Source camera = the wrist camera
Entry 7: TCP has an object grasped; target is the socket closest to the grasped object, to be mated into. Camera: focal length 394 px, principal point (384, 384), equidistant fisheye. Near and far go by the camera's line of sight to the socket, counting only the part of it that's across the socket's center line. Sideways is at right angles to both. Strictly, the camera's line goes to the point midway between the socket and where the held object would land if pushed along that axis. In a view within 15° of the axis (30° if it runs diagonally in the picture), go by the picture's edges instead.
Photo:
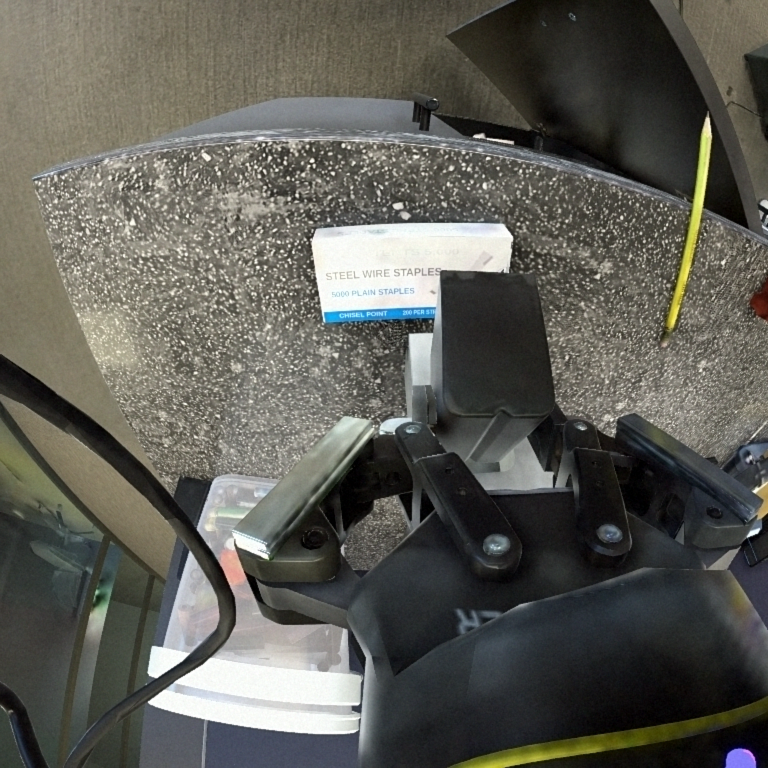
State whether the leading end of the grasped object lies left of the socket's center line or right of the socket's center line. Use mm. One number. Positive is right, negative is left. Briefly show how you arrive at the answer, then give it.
Leading end at (468, 406), socket at (472, 419)
Gap along the axis ≈ 7.5 mm
Pushed straight in, it lands at (465, 413)
Its miss has a component of 8.0 px left
Scale that way ≈ 1.89 px/mm
Offset = 8.0 / 1.89 = 4.2 mm
Answer: -4.2
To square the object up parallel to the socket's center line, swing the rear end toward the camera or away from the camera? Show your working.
Leading end at (468, 406)
50 mm back along its center line: (486, 363)
If it were straight, that would be at (485, 348)
The difference has a component of 13.1 px toward the camera
At about 1.99 px/mm, that's 13.1 / 1.99 = 6.6 mm
Its rear end leans asin(6.6 / 50) = 8° that way, so its leading end points away from the camera
Answer: Away
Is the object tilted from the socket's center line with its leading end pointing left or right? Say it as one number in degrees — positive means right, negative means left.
-3
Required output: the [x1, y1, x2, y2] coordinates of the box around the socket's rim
[430, 370, 517, 475]
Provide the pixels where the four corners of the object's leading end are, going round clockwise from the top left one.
(430, 354), (500, 356), (507, 463), (429, 463)
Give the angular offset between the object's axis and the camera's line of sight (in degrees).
22°
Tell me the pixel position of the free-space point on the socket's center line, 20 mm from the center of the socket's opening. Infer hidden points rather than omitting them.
(478, 401)
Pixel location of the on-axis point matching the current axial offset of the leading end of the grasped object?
(474, 412)
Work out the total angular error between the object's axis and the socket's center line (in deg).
8°
